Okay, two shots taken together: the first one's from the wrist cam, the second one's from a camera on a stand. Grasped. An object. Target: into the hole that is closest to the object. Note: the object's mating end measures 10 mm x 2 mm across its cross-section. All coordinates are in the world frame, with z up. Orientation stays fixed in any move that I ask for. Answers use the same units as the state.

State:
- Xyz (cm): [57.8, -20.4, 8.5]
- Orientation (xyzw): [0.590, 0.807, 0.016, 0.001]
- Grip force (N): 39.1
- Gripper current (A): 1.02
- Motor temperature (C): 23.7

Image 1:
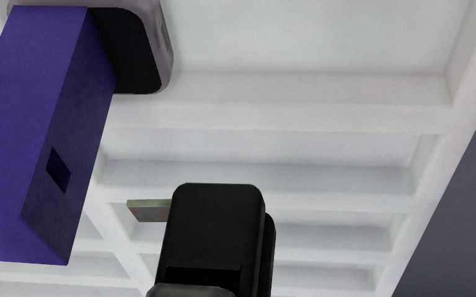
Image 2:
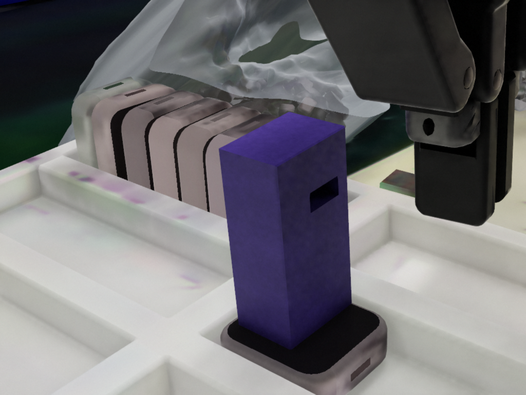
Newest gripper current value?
1.02 A
